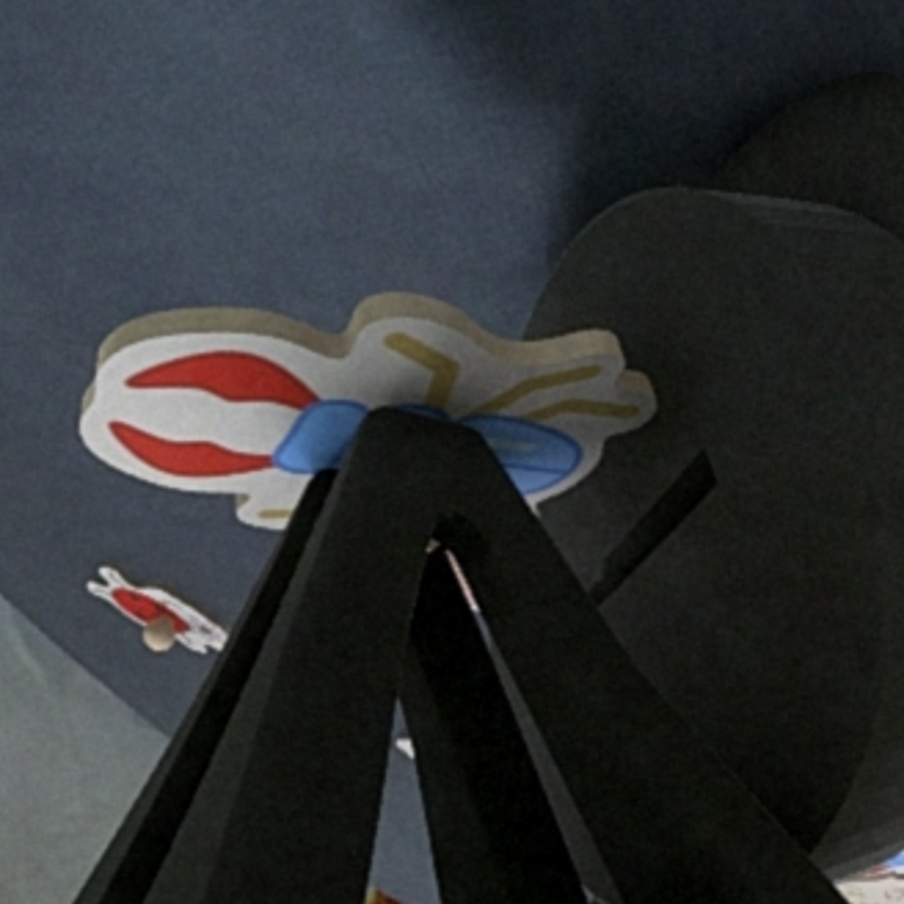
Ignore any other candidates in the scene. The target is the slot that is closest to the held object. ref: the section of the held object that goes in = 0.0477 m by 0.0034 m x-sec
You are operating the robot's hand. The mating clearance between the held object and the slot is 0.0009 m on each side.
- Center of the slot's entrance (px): (620, 563)
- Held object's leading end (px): (585, 464)
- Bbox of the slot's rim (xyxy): [546, 446, 718, 649]
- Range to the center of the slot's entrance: 13.0 cm
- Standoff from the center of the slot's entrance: 5 mm
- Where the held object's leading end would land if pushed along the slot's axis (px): (614, 463)
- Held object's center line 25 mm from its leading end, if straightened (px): (410, 464)

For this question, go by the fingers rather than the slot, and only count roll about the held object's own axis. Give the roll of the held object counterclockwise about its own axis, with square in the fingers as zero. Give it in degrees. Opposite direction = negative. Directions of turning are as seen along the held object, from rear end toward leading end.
0

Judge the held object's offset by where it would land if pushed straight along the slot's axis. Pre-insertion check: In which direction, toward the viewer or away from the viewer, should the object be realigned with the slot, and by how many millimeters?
Toward the viewer, 1 mm

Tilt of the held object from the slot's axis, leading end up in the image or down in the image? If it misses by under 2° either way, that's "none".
Down

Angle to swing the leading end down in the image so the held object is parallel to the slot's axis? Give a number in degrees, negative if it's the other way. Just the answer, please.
-6

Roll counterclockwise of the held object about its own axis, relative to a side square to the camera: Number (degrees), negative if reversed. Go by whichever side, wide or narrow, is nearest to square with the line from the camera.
+35

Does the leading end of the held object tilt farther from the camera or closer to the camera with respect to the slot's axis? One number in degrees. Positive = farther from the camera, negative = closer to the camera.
+9

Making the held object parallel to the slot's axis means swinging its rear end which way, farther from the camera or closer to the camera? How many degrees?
9° farther
